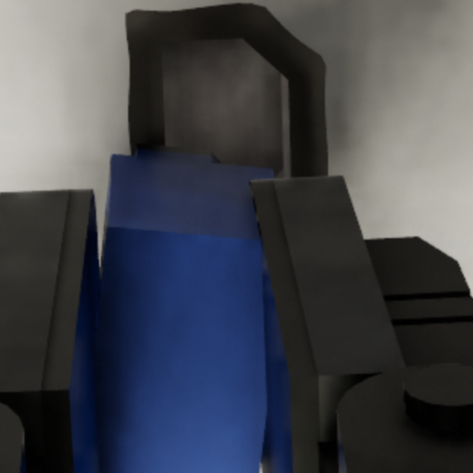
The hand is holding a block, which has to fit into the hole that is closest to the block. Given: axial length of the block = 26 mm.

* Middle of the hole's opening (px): (227, 153)
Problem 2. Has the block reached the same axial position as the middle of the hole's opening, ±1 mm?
Yes
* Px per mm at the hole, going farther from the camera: 12.0
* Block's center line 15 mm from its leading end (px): (178, 316)
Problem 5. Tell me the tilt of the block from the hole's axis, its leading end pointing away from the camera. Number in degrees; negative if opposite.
1
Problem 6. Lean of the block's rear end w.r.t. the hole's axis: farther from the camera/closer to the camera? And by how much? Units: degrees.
1° closer
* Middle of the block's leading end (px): (176, 245)
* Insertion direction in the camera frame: [-0.02, -0.23, 0.97]
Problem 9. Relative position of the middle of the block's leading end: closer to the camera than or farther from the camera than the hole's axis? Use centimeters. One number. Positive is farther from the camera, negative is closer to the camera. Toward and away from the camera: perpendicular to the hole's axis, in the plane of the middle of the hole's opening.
0.71
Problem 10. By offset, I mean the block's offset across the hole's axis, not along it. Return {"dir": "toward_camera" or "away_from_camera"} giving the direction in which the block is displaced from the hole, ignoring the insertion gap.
{"dir": "away_from_camera"}
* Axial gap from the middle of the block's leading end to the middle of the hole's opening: 0.07 cm
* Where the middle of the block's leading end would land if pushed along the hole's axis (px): (176, 242)
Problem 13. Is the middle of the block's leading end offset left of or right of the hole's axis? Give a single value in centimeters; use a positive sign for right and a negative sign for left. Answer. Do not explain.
-0.47
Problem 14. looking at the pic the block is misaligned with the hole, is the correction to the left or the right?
to the right
